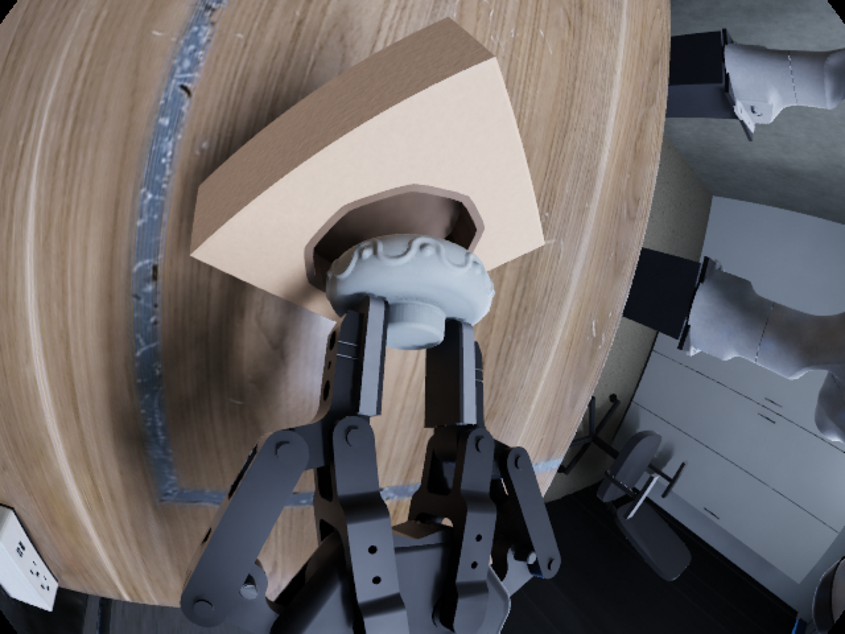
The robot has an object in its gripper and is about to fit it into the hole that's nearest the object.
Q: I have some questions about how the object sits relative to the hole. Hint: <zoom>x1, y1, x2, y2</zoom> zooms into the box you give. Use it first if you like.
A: <zoom>230, 80, 550, 400</zoom>
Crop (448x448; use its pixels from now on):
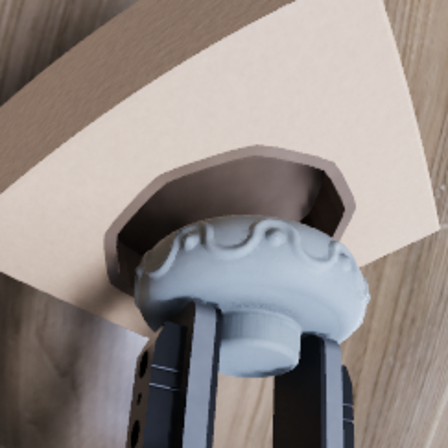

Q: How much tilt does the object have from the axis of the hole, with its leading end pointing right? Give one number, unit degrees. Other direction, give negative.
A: 18

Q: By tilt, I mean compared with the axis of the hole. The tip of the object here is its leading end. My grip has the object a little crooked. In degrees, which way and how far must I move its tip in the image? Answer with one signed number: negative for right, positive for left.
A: 18°
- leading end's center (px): x=252, y=272
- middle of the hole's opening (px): x=232, y=242
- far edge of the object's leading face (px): x=264, y=316
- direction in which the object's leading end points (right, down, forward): [0.02, -0.91, 0.40]
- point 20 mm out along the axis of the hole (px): x=251, y=303
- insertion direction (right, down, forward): [-0.28, -0.88, 0.39]
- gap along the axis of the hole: 10.4 mm
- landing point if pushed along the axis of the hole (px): x=242, y=242
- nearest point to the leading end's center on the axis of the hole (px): x=242, y=273
